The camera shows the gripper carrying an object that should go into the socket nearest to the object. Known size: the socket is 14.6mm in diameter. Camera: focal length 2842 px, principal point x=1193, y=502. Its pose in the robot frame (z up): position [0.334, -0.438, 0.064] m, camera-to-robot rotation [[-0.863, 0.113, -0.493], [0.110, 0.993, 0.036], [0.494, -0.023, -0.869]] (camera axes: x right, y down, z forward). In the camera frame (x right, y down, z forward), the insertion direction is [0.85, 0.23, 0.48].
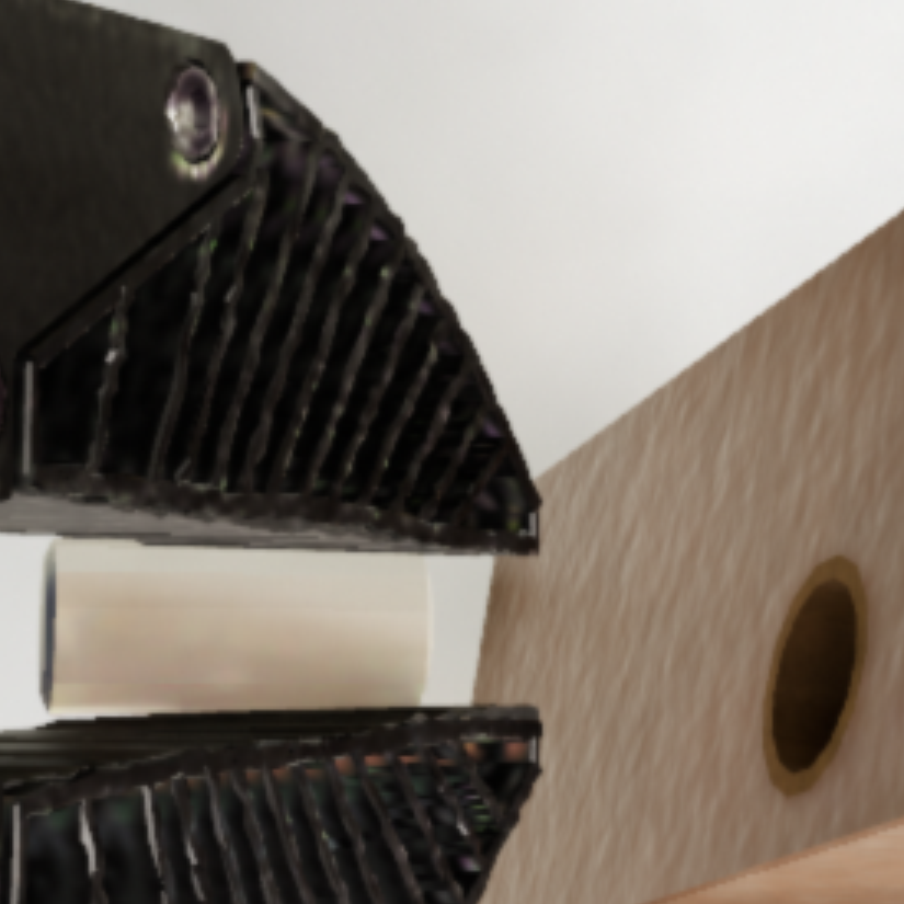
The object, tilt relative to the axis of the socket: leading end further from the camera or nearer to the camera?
Nearer
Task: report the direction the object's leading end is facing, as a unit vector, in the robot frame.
[-0.99, 0.14, 0.09]
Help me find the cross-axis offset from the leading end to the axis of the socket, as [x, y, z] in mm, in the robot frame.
[-0.8, -2.1, 9.6]
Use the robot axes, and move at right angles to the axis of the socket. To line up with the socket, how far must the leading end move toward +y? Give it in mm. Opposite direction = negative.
-2.1
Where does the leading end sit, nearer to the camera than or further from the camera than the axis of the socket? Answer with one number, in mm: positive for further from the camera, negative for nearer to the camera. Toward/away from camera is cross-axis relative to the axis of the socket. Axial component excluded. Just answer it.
9.5
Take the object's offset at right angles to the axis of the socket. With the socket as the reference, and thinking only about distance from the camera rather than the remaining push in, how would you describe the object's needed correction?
Closer to the camera
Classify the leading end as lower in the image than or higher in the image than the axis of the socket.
Lower
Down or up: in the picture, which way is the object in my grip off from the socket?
down
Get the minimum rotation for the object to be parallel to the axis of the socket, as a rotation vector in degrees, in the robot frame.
[-2, -5, -12]
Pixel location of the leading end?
x=421, y=629
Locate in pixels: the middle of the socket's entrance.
x=813, y=675
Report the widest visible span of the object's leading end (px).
166 px
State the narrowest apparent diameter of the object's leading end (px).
28 px
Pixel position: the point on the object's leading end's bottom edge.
x=419, y=713
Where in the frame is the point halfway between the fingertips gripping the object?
x=372, y=629
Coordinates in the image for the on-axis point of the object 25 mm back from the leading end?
x=45, y=626
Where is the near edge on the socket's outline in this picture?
x=851, y=682
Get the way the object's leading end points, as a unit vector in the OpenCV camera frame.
[0.91, 0.03, 0.42]
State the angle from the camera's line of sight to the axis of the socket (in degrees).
68°
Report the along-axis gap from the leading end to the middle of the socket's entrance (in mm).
26.3 mm
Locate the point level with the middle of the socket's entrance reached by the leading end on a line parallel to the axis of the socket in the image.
x=759, y=700
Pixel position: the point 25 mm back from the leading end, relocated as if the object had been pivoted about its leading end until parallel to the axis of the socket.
x=58, y=552
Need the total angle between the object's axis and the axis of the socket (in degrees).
13°
